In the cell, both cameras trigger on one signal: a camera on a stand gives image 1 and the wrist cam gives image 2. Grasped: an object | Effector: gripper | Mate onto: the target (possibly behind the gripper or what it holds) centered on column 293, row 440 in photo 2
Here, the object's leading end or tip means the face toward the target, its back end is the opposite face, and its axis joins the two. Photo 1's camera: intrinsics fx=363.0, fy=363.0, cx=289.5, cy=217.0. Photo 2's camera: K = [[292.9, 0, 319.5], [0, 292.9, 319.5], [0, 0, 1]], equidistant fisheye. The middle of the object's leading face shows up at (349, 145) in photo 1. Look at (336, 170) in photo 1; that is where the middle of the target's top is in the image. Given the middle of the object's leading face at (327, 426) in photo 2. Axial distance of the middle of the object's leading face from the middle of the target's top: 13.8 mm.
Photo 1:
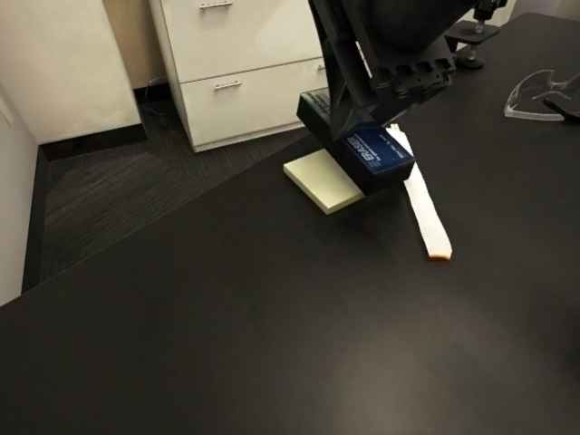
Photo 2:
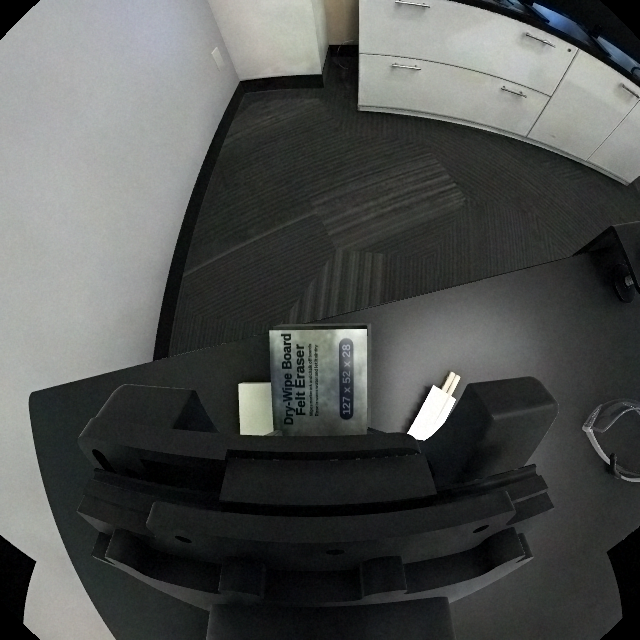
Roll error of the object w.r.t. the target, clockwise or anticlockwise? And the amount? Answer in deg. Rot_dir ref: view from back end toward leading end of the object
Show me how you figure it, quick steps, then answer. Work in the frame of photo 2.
Across its leading end, its midline runs from (284, 426) to (370, 425)
Matched to the target, that would run from (284, 427) to (370, 424)
So it's rolled about 2° clockwise
=> Clockwise, 2°
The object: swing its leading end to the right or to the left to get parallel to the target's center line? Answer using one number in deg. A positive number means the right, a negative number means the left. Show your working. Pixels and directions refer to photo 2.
Leading end at (327, 426)
10 mm back along its center line: (327, 432)
If it were straight, that would be at (325, 429)
The difference has a component of 1.3 px to the right
At about 1.7 px/mm, that's 1.3 / 1.7 = 0.8 mm
Its back end leans asin(0.8 / 10) = 5° that way, so its leading end points to the left
=> 5
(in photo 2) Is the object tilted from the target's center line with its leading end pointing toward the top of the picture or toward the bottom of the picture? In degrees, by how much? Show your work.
Leading end at (327, 426)
10 mm back along its center line: (327, 432)
If it were straight, that would be at (325, 429)
The difference has a component of 2.9 px toward the bottom of the picture
At about 1.64 px/mm, that's 2.9 / 1.64 = 1.8 mm
Its back end leans asin(1.8 / 10) = 10° that way, so its leading end points toward the top of the picture
=> Up, 10°
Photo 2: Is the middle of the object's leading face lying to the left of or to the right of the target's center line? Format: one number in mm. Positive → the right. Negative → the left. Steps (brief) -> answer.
Leading end at (327, 426), target at (293, 440)
Gap along the axis ≈ 13.8 mm
Pushed straight on, it lands at (329, 423)
Its miss has a component of 35.9 px to the right
Scale that way ≈ 1.48 px/mm
Offset = 35.9 / 1.48 = 24.3 mm
=> 24.3
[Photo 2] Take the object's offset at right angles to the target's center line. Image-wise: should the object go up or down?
Down
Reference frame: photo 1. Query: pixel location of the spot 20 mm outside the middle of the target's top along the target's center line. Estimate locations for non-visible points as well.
(337, 154)
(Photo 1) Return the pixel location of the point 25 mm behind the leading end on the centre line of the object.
(355, 126)
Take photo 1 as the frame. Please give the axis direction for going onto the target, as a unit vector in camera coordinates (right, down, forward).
[0.04, 0.70, 0.71]
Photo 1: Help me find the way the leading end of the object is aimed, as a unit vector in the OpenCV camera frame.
[-0.11, 0.61, 0.78]
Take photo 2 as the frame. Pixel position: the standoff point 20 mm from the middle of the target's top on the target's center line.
(286, 447)
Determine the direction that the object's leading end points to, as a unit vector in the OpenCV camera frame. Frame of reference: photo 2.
[0.04, 0.02, 1.00]
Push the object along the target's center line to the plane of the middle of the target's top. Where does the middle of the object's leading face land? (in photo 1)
(348, 156)
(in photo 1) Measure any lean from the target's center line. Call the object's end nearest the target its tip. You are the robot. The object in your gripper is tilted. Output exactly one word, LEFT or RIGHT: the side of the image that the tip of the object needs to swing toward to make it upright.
RIGHT
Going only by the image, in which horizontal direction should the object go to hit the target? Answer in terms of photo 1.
Leftward
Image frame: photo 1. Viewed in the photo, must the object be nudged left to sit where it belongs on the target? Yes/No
Yes
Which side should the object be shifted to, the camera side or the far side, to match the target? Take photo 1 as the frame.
The camera side, 25.1 mm.
